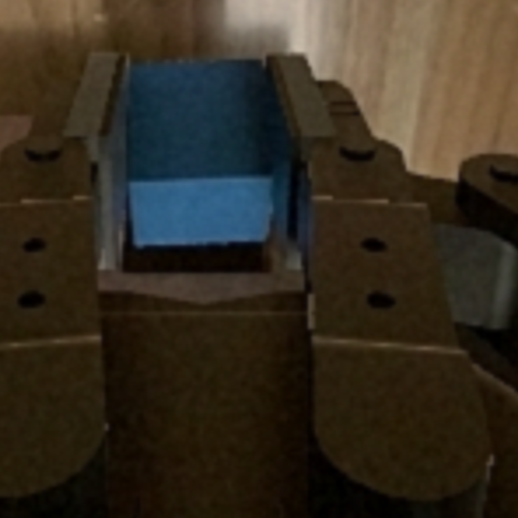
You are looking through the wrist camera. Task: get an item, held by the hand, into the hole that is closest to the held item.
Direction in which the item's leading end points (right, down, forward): [0.01, 0.58, 0.82]

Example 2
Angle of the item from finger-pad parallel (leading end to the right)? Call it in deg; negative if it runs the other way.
0
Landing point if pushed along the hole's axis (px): [197, 193]
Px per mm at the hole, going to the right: 5.0
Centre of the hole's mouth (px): [193, 206]

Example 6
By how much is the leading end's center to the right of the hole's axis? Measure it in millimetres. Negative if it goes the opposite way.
+0.6
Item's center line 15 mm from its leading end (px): [198, 146]

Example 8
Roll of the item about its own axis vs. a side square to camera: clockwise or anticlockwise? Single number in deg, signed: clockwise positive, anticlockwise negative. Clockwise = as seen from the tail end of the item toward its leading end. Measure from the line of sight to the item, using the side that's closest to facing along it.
-4
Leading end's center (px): [197, 185]
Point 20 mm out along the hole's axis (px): [195, 147]

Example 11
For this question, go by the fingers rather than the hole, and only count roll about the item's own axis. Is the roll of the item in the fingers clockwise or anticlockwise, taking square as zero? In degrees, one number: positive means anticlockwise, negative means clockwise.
+3

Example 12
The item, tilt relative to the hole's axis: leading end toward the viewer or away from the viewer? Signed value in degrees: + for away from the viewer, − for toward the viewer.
+5

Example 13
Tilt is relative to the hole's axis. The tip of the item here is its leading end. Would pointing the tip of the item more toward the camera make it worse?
No
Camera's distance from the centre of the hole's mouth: 17.7 cm

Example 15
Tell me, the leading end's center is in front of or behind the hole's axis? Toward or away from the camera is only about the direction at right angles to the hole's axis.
Behind
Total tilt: 5°
